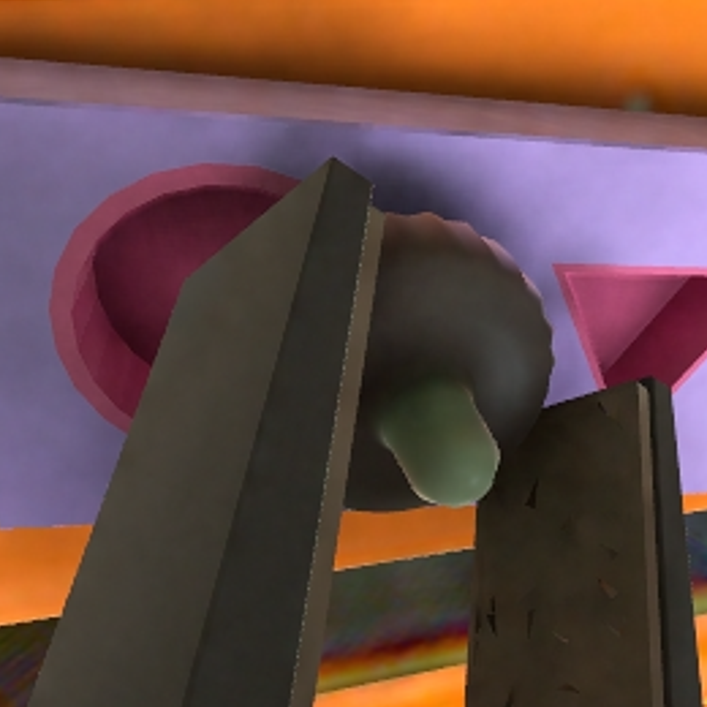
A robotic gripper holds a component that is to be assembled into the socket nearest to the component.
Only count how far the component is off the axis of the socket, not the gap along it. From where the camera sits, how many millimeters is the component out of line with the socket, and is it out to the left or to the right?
18.4 mm, to the right

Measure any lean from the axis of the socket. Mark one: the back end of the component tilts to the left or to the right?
right

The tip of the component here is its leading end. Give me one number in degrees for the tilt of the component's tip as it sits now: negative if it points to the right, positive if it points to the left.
+8°

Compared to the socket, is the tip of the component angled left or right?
Left.

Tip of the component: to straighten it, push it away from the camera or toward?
Away

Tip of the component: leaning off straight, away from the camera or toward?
Toward

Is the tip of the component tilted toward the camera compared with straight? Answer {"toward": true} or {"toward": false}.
{"toward": true}

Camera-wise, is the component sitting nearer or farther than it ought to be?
nearer

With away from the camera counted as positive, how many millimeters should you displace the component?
1.2 mm

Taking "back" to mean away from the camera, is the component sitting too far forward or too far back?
too far forward
